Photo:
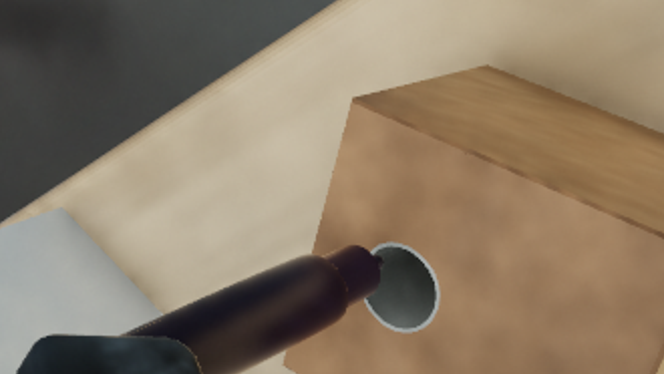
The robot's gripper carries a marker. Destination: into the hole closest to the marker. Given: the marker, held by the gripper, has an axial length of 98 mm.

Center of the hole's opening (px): [398, 288]
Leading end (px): [379, 260]
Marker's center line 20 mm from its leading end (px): [314, 292]
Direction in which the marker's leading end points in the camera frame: [0.62, -0.31, 0.72]
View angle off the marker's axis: 35 deg
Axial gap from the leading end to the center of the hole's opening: 1.3 mm
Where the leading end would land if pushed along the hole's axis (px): [383, 258]
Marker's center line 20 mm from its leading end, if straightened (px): [313, 291]
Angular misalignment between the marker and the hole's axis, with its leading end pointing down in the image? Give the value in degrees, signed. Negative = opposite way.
-1
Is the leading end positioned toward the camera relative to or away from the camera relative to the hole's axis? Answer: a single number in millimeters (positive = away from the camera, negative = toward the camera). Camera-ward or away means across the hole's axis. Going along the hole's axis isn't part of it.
0.0
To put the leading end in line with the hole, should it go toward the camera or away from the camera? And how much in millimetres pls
0.0 mm
